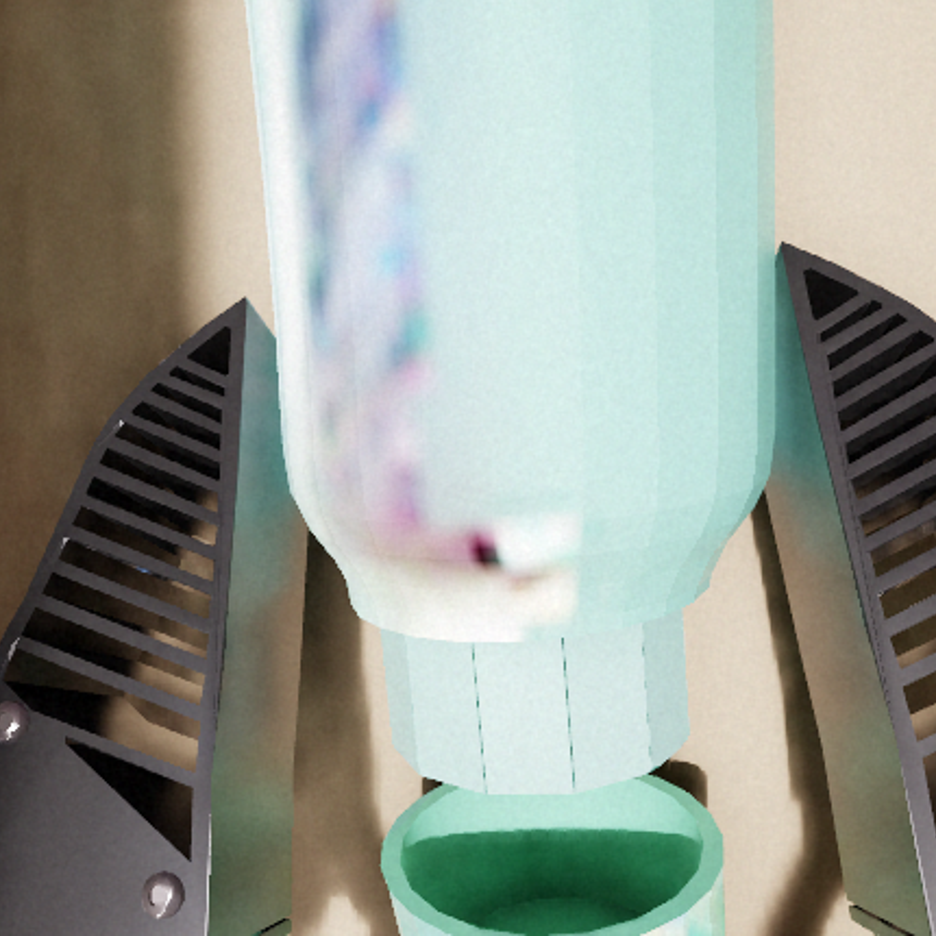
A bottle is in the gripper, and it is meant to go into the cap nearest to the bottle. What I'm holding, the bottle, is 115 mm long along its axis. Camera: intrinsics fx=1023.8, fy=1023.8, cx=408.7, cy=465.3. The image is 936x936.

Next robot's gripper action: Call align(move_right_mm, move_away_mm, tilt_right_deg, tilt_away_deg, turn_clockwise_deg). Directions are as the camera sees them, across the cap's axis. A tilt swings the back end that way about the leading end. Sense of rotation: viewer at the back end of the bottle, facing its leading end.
align(-0.3, 0.5, -1, -2, 0)
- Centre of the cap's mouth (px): [547, 840]
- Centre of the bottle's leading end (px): [539, 725]
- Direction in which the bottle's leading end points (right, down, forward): [0.10, 0.98, 0.15]
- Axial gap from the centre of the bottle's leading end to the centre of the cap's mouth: 15 mm
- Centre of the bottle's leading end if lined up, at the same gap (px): [536, 724]
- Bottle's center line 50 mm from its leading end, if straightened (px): [496, 293]
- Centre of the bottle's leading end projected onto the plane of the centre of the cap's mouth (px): [551, 842]
